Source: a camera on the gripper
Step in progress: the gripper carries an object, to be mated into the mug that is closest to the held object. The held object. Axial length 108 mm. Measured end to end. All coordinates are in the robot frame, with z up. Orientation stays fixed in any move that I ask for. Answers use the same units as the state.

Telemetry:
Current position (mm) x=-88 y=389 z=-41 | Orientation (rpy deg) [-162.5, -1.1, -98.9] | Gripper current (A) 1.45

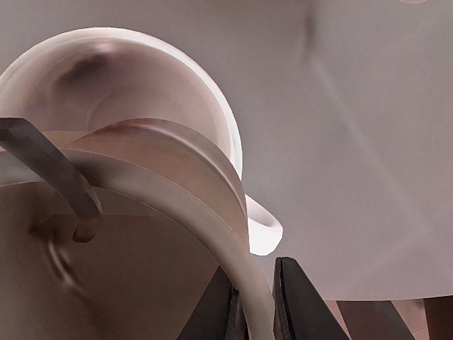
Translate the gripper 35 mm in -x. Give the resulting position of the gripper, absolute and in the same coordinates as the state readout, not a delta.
x=-123 y=389 z=-41
